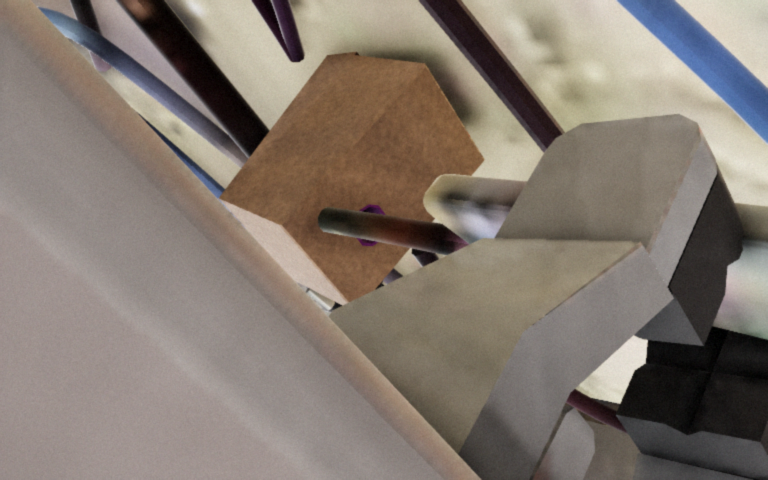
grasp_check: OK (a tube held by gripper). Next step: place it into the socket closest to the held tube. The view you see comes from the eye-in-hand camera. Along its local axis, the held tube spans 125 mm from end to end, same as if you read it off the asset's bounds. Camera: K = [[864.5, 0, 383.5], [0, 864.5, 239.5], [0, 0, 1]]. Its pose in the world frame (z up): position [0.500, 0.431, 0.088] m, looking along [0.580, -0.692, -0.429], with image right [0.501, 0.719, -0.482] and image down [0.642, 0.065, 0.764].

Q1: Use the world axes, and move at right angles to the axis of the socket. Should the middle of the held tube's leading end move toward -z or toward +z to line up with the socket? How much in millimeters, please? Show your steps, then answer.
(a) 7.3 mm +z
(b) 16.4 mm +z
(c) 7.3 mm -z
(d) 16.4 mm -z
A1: Move toward the bottom of the picture ≈ -2.0 mm, along [0.42, -0.20, 0.88]
Move away from the viewer ≈ 13.4 mm, along [0.91, 0.09, -0.41]
z: -2.0 × 0.88 + 13.4 × -0.41 = -7.3 mm
Answer: c

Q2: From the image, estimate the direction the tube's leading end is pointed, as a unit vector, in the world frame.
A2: [0.07, -0.99, -0.15]

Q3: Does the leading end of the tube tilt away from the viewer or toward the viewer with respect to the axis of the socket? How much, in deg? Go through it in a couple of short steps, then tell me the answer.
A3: If it were straight, the tube would be seen about 36° from end-on
It's seen about 34° from end-on
Its back end leans 36 - 34 = 2° toward the viewer, so its leading end points away from the viewer
Answer: Away, 2 degrees

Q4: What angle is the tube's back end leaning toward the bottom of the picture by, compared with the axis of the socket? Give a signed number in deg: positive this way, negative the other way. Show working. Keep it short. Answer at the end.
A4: Leading end at (327, 219)
50 mm back along its center line: (508, 255)
If it were straight, that would be at (504, 288)
The difference has a component of 32.4 px toward the top of the picture
At about 6.51 px/mm, that's 32.4 / 6.51 = 5.0 mm
Its back end leans asin(5.0 / 50) = 6° that way, so its leading end points toward the bottom of the picture
Answer: -6

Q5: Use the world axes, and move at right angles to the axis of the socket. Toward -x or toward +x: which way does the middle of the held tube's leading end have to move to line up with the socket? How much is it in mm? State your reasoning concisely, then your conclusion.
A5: Move toward the bottom of the picture ≈ -2.0 mm, along [0.42, -0.20, 0.88]
Move away from the viewer ≈ 13.4 mm, along [0.91, 0.09, -0.41]
x: -2.0 × 0.42 + 13.4 × 0.91 = 11.4 mm
Answer: +x, 11.4 mm

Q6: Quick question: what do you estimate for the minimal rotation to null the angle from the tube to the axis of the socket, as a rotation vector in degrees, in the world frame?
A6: [4, 1, -4]

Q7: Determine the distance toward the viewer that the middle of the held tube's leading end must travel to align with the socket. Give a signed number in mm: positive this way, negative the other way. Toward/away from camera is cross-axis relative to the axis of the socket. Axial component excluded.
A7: -13.4

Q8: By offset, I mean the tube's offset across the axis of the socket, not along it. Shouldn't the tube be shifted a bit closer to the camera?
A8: No

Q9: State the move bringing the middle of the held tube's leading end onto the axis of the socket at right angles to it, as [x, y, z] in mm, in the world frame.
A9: [11.3, 1.7, -7.3]

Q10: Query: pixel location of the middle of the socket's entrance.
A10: (370, 225)

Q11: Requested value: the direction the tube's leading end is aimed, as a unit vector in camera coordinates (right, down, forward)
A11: [-0.60, -0.13, 0.79]

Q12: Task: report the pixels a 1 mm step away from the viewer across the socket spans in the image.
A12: 3.7

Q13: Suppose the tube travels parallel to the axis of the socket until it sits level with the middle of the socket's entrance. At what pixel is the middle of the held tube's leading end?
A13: (318, 215)

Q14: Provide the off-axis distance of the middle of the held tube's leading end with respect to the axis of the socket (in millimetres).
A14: 13.6 mm
